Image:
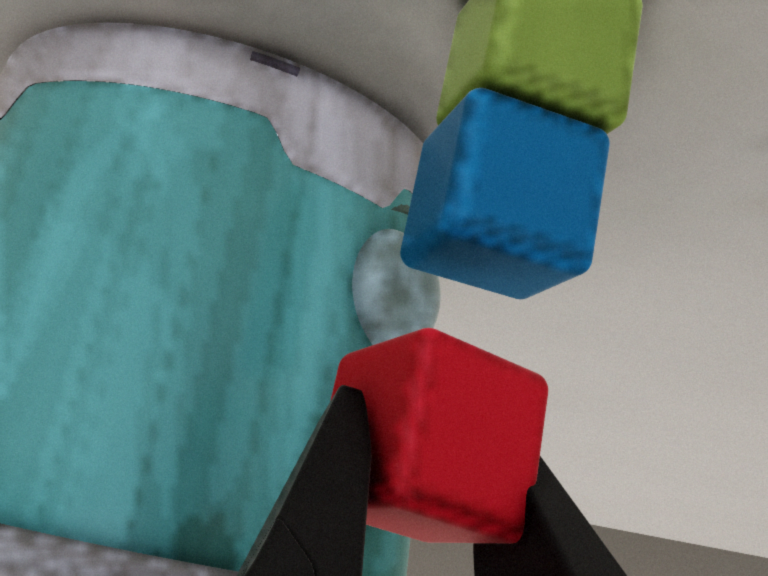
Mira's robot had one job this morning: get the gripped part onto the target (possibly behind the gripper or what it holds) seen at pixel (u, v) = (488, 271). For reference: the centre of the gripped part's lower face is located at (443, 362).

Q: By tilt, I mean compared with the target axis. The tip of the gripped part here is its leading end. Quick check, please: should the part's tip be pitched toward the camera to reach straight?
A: Yes
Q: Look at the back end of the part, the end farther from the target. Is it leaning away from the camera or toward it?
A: Toward it
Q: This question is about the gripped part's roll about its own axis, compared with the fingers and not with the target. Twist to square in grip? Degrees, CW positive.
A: -13°
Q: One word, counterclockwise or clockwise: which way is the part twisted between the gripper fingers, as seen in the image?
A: clockwise
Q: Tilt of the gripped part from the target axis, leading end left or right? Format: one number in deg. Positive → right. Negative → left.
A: 0
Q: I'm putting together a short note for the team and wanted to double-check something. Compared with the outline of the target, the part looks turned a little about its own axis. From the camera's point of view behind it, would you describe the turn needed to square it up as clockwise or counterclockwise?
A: Counterclockwise
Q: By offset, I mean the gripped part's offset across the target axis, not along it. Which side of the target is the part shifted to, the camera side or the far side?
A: The camera side, 4.9 mm.
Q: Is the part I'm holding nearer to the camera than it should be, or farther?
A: It's nearer than it should be.
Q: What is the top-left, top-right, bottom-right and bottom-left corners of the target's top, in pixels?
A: (397, 267), (446, 231), (591, 276), (523, 304)
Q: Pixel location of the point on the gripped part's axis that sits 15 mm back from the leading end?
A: (426, 454)
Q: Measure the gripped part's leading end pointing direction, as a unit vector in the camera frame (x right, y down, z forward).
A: [0.20, -0.90, 0.38]
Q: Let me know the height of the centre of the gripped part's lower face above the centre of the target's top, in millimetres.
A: 18.0
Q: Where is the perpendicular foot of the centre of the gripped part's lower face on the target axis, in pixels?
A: (470, 373)
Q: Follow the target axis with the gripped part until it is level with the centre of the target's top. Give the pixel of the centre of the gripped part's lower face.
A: (463, 257)
